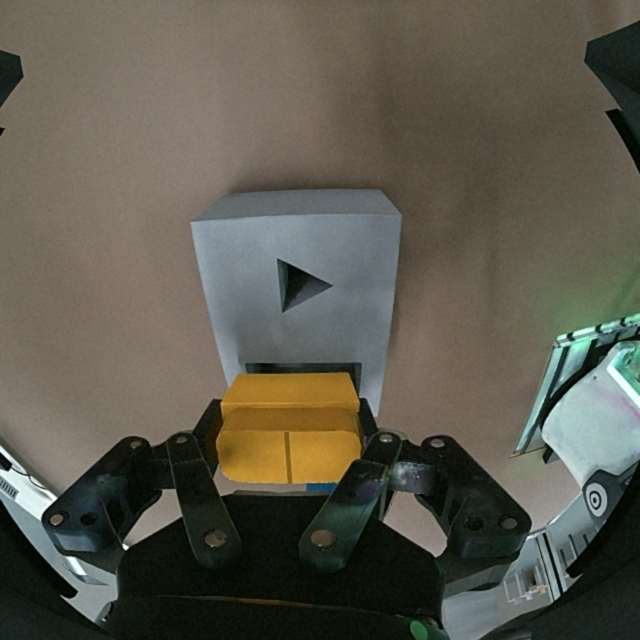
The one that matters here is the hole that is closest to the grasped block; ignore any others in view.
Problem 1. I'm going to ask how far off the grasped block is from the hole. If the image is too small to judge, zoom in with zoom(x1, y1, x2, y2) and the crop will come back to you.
zoom(220, 330, 460, 570)
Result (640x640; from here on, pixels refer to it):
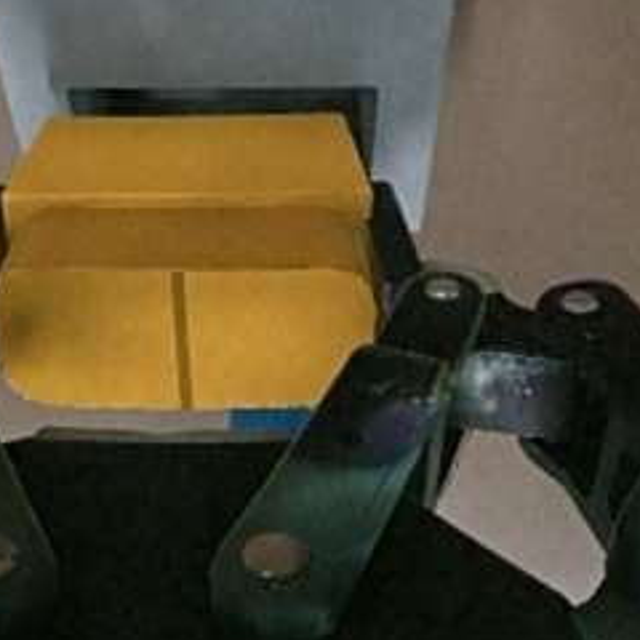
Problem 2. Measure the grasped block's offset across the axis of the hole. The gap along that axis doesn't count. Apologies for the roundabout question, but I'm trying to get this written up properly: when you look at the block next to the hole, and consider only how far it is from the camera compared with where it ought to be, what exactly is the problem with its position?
It's too far from the camera
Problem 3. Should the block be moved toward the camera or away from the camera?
toward the camera
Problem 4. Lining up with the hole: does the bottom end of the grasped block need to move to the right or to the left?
Right
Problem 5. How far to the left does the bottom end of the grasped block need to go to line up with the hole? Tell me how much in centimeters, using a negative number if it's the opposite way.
-0.54
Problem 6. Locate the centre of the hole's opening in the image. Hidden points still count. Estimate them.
(224, 146)
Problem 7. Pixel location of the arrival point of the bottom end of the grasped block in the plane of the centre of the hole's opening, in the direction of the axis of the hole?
(199, 150)
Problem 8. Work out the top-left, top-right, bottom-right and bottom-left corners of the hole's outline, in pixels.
(65, 87), (379, 86), (369, 195), (90, 195)
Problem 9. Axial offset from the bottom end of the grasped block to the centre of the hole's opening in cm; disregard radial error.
1.04 cm
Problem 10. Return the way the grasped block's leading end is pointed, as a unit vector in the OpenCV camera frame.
[-0.04, -0.20, 0.98]
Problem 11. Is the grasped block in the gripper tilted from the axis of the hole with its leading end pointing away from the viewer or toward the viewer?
Away
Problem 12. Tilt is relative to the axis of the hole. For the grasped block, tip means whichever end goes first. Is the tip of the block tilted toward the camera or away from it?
away
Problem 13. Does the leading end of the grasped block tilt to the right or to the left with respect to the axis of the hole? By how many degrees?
0 degrees
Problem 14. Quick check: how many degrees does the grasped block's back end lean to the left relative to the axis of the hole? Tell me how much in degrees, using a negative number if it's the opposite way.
0
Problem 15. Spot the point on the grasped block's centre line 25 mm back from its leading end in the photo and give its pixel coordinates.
(190, 243)
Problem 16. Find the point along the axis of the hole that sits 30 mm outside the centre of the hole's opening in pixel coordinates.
(217, 255)
